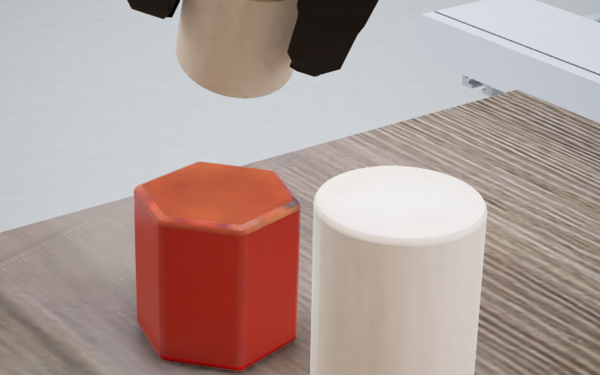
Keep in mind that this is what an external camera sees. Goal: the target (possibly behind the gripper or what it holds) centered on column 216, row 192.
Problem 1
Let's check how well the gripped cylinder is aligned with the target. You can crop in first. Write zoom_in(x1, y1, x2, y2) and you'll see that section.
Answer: zoom_in(0, 0, 370, 370)
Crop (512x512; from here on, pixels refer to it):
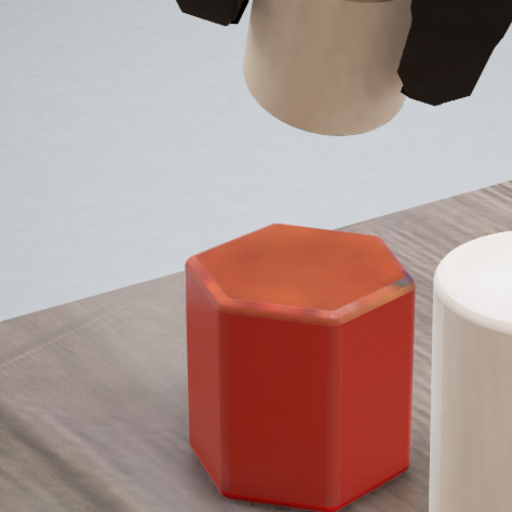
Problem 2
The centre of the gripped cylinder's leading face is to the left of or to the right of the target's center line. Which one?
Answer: Right
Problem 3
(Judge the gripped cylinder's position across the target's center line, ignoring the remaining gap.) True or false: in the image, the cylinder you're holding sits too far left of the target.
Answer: False
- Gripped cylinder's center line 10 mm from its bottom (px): (334, 35)
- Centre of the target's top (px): (299, 265)
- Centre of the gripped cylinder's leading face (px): (324, 79)
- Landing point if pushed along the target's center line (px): (323, 268)
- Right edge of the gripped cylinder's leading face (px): (406, 88)
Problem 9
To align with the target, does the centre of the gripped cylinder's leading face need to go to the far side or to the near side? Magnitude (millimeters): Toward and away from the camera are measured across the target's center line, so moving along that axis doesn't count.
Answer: 1.3 mm to the far side
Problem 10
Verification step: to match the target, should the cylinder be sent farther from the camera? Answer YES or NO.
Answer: YES
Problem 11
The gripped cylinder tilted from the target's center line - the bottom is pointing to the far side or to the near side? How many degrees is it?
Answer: 23° to the far side
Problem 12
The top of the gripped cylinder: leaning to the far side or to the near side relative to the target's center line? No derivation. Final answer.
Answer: Near side
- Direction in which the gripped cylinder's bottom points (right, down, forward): [-0.19, 0.67, 0.72]
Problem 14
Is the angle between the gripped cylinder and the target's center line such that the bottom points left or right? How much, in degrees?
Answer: 9° left
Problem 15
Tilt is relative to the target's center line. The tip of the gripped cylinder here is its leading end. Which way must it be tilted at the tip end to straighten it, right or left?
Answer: right
